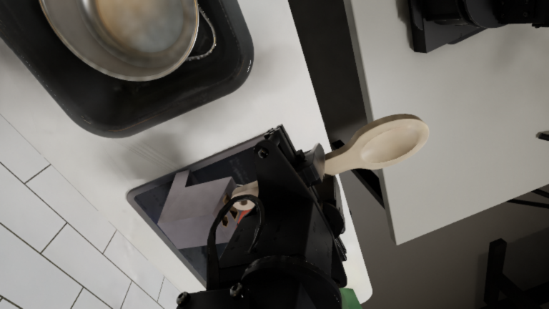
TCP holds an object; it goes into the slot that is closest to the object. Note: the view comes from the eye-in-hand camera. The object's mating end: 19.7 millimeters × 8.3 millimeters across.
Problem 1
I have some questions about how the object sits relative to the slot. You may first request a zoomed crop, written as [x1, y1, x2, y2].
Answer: [180, 140, 280, 240]
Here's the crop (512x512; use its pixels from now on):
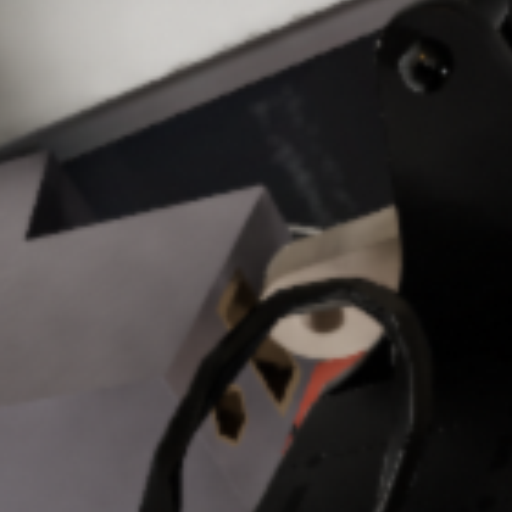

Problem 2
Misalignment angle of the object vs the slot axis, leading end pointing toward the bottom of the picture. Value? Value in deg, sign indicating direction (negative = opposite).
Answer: 9

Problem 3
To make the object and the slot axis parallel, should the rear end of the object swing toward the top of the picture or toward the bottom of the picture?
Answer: Down

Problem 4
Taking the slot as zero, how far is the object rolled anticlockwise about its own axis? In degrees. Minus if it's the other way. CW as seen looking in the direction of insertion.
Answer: 4

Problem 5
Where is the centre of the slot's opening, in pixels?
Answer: [261, 342]

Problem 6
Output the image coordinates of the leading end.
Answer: [272, 318]

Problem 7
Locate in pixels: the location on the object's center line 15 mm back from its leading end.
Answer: [350, 287]

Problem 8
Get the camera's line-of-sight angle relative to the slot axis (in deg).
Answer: 59°

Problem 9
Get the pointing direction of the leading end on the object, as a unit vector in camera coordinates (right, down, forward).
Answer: [-0.88, 0.38, 0.28]

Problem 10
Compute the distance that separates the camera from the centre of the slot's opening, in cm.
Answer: 21.1 cm

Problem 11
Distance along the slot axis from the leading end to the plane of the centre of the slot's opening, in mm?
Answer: 3.0 mm

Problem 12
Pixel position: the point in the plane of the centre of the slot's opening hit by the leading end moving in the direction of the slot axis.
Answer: [256, 321]
